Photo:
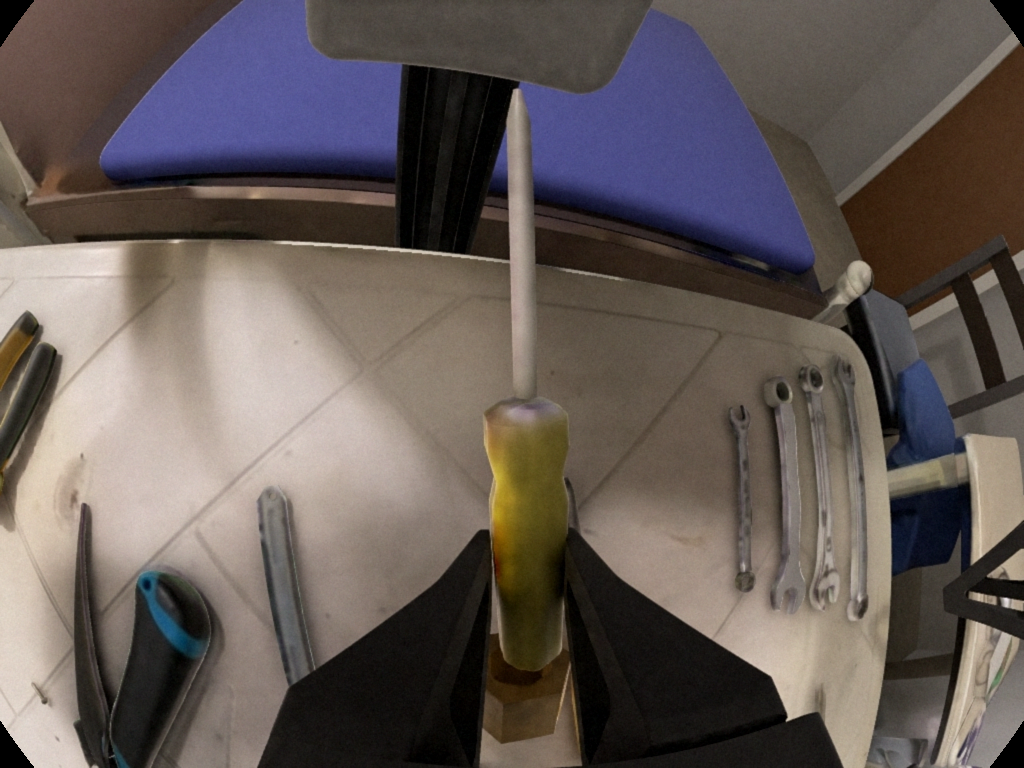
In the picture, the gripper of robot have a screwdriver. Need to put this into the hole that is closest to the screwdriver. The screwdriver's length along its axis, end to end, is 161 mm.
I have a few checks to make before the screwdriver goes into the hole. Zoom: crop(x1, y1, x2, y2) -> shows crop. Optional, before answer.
crop(330, 450, 630, 750)
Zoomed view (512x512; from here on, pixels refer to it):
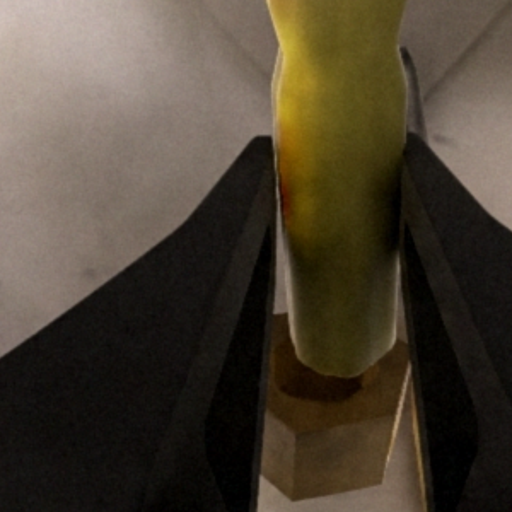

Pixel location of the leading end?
(343, 354)

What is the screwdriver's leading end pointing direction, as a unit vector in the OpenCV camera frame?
[0.03, 0.97, 0.26]

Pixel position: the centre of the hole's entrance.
(323, 363)

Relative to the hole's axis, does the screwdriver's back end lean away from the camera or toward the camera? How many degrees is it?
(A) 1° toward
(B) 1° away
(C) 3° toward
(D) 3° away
C

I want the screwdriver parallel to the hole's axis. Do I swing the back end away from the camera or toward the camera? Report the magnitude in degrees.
Away, 3°

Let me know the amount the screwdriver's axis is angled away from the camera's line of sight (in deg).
38°

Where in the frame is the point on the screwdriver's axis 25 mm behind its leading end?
(342, 269)

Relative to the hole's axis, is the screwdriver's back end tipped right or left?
Left

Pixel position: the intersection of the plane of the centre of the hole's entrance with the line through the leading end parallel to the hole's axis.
(342, 363)

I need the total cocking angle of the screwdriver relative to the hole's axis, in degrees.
5°
